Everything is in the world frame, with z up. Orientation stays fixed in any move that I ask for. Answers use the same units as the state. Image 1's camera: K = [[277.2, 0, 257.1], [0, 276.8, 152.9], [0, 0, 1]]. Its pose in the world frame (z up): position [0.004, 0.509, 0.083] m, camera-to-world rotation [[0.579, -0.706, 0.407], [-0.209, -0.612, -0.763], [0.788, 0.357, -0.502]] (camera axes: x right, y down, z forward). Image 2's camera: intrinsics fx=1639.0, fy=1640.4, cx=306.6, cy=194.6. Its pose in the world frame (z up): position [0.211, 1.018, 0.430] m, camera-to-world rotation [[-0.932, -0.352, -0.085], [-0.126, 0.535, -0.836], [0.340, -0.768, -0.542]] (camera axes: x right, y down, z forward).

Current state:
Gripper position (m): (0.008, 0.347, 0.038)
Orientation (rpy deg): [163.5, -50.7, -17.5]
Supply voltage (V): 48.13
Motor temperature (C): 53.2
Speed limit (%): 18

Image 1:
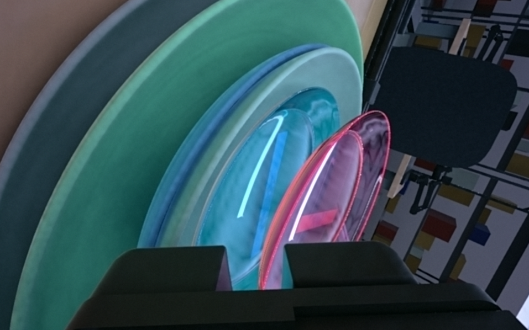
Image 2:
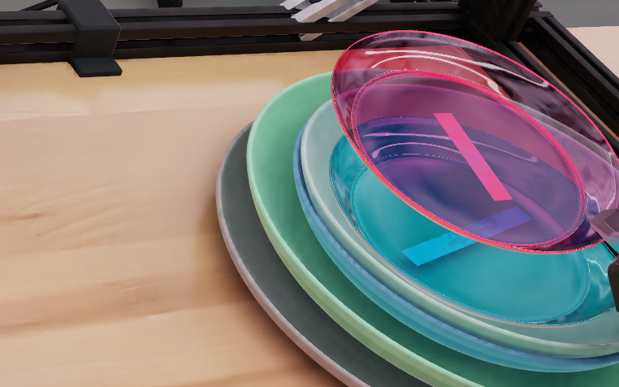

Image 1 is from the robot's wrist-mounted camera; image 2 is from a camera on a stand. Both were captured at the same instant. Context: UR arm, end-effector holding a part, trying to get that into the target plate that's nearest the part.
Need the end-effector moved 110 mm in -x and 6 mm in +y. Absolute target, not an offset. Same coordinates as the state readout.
(-0.102, 0.353, 0.038)
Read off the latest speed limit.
18%
